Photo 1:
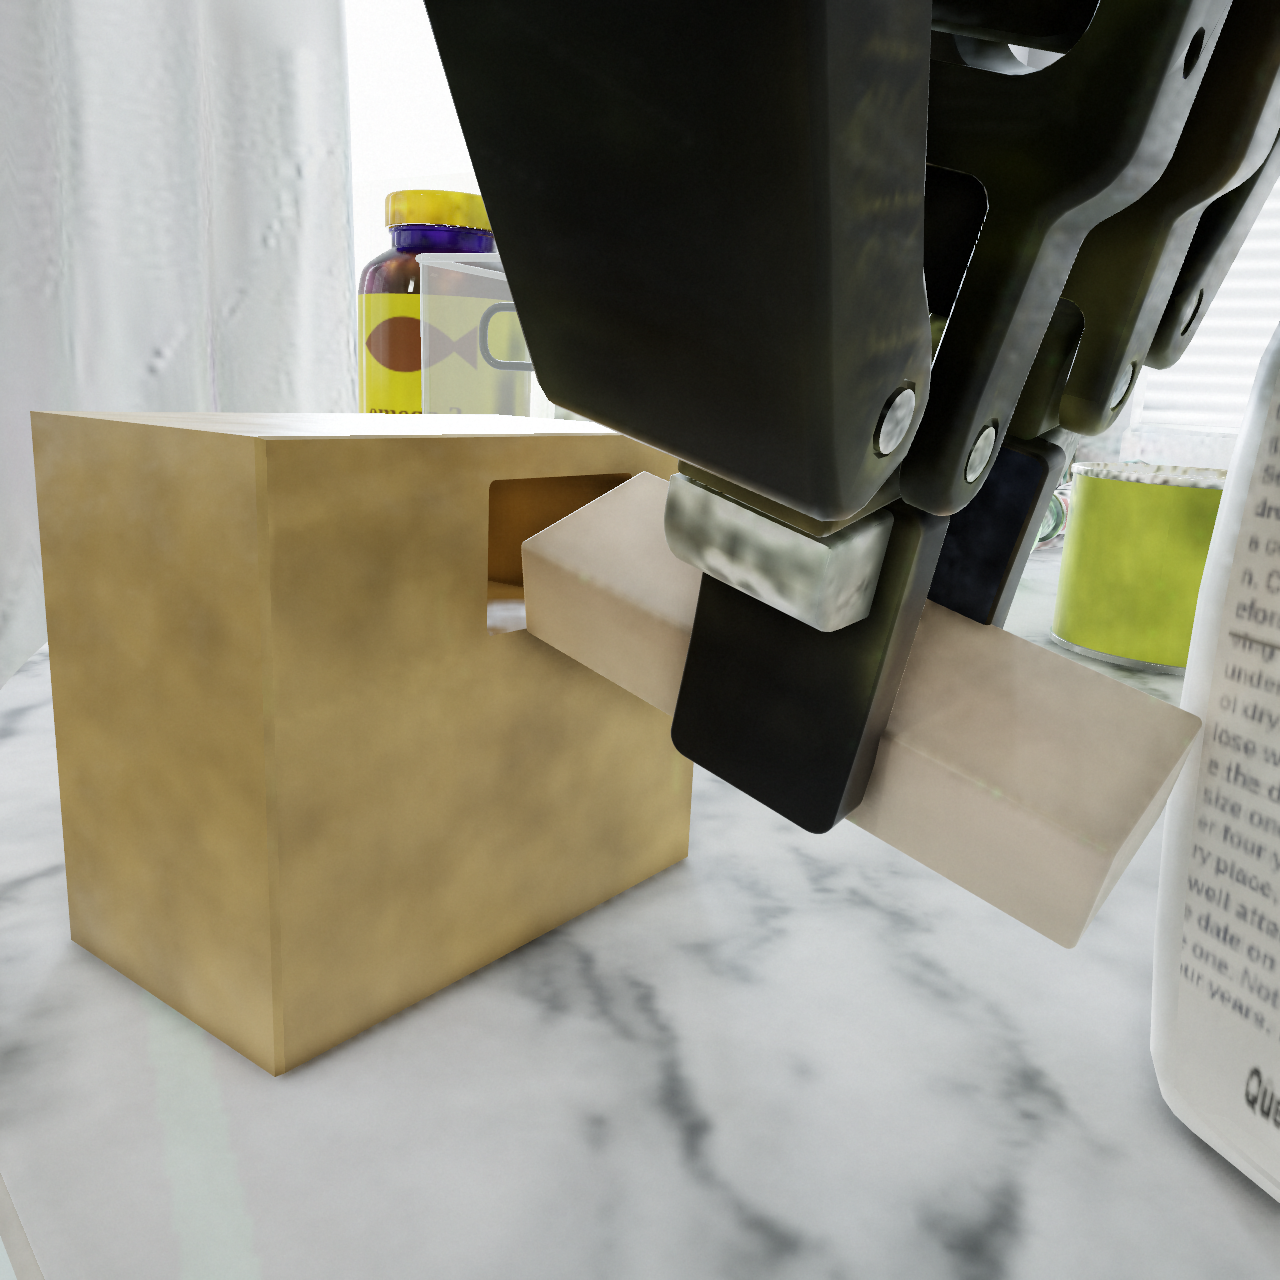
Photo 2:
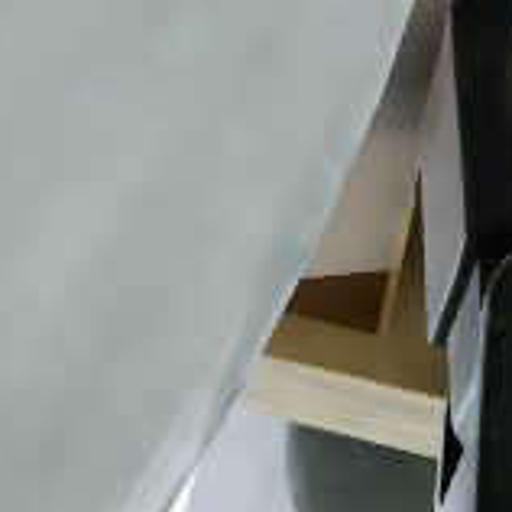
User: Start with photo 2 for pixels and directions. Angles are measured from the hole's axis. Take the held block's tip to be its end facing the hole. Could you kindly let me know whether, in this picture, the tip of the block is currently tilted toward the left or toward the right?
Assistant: The tip is tilted toward the left.
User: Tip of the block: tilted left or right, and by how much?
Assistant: Left by 2.4°
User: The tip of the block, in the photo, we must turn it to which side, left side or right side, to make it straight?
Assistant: right
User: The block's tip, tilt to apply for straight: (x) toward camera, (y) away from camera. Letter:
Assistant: y
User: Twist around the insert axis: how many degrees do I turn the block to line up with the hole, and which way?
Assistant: 21.5°, clockwise
